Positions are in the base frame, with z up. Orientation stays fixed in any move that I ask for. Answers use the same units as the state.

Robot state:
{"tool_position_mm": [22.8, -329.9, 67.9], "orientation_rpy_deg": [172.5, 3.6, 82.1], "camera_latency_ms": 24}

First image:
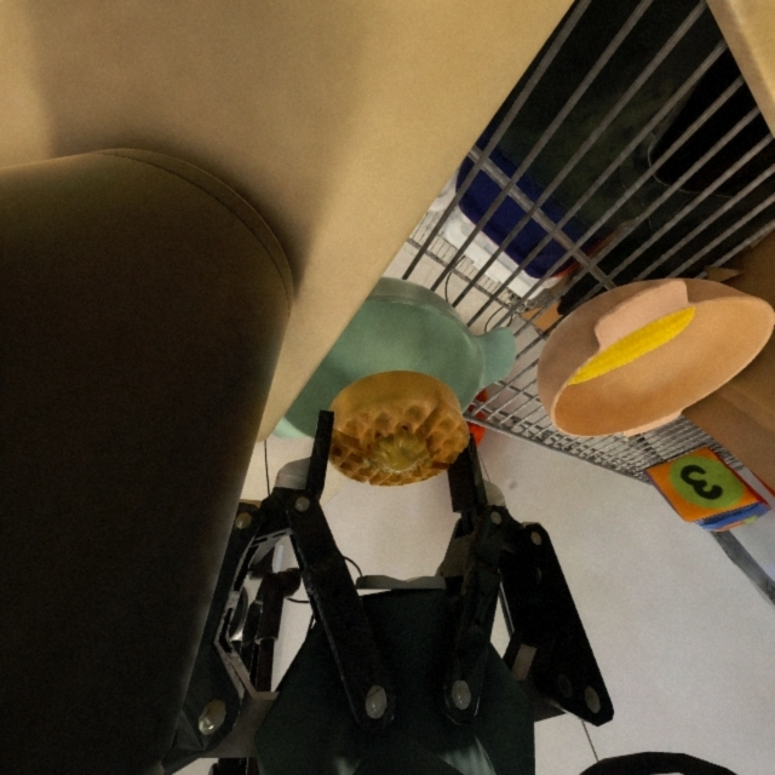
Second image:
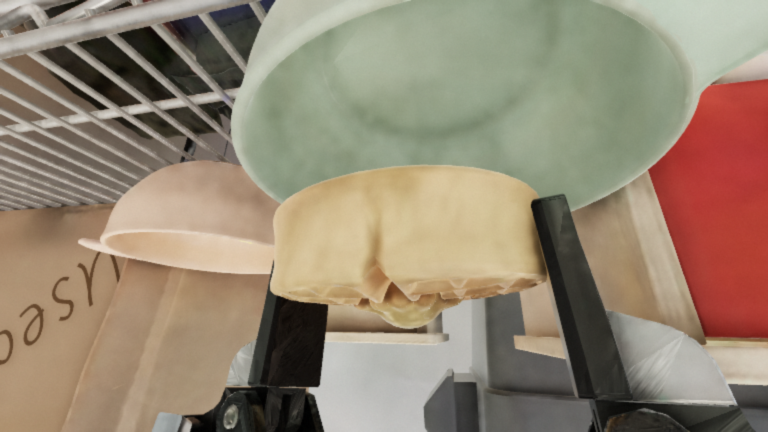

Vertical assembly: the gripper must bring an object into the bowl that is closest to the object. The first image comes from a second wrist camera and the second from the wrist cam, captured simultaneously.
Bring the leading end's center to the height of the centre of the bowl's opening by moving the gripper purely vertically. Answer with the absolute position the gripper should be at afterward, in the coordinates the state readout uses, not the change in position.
[22.8, -329.9, 55.4]
